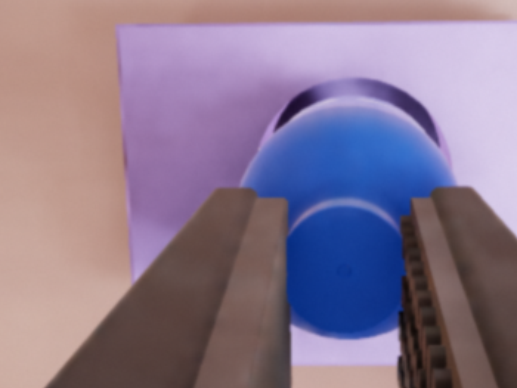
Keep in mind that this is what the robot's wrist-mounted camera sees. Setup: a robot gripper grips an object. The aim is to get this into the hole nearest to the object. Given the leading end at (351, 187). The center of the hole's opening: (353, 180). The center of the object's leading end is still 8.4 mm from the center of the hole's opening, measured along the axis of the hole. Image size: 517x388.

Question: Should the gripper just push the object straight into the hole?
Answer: Not yet. Tilt the object's tail end 3.5° up in the image, pivoting on its leading end. Then guide it straight in.
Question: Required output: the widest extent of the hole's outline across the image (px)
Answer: 200 px
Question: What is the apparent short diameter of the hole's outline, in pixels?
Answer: 197 px
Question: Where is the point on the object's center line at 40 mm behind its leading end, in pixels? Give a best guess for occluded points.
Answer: (344, 269)
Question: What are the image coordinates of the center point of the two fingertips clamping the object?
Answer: (344, 301)
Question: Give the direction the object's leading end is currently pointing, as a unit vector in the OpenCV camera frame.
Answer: [0.04, -0.36, 0.93]
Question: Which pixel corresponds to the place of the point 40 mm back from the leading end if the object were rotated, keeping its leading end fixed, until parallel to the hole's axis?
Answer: (347, 244)
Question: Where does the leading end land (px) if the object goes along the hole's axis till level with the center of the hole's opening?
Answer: (352, 179)
